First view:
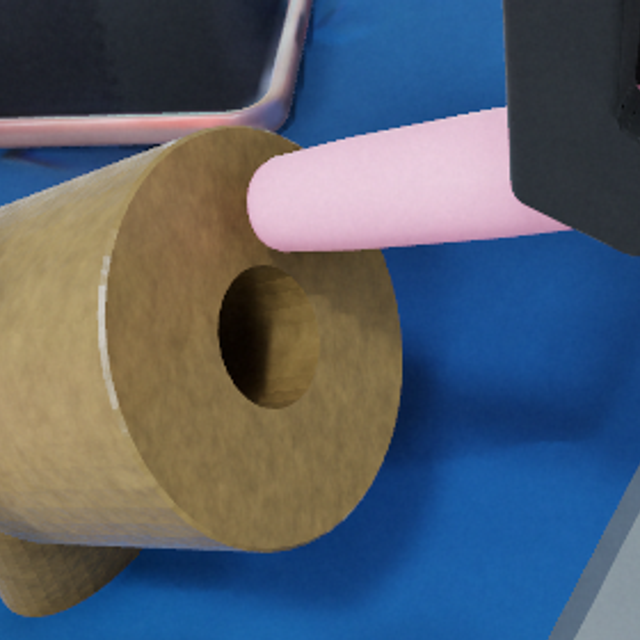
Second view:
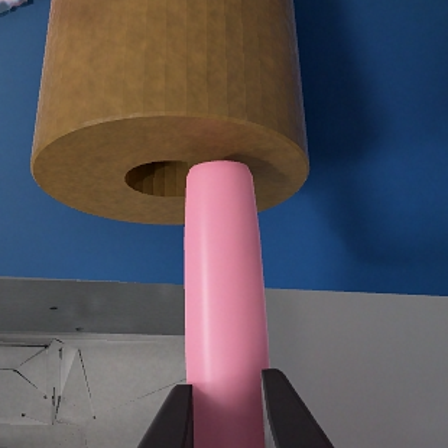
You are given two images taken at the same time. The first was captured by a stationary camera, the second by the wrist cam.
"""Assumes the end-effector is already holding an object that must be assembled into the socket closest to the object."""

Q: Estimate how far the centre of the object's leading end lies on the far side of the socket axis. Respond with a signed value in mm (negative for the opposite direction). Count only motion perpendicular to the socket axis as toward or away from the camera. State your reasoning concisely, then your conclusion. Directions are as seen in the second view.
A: The second view: leading end at [219, 169], socket at [171, 179]
The first view: leading end at [273, 205], socket at [270, 337]
Let g be the gap along the axis, d the offset away from the second view's camera, and s the offset to the right in the second view
s ≈ 9.0 mm
In the second view it looks -2.0 mm out along the axis: 0.92 g + 0.39 d - 0.01 s = -2.0
In the first view it looks -16.2 mm across the axis (down is positive): 0.84 d - 0.54 s = -16.2
Solving: g = 3.6 mm, d = -13.5 mm
=> -13.5
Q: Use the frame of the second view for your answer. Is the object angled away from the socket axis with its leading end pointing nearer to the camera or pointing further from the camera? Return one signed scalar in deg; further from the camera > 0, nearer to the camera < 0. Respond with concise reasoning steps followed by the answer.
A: If it were straight, the object would be seen about 66° from end-on
It's seen about 74° from end-on
Its back end leans 74 - 66 = 8° further from the camera, so its leading end points nearer to the camera
=> -8
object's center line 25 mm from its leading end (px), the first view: [456, 180]
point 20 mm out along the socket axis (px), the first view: [397, 316]
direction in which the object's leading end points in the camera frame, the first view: [-0.70, -0.02, 0.71]
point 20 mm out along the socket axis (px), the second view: [169, 280]
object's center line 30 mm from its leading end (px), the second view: [226, 347]
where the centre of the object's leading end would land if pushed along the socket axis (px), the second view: [218, 150]
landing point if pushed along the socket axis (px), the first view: [252, 211]
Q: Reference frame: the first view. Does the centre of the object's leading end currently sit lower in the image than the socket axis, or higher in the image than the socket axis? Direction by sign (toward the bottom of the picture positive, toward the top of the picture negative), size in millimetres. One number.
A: -16.1
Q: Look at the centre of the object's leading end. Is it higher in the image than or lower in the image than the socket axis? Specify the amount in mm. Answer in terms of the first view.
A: higher, 16.1 mm
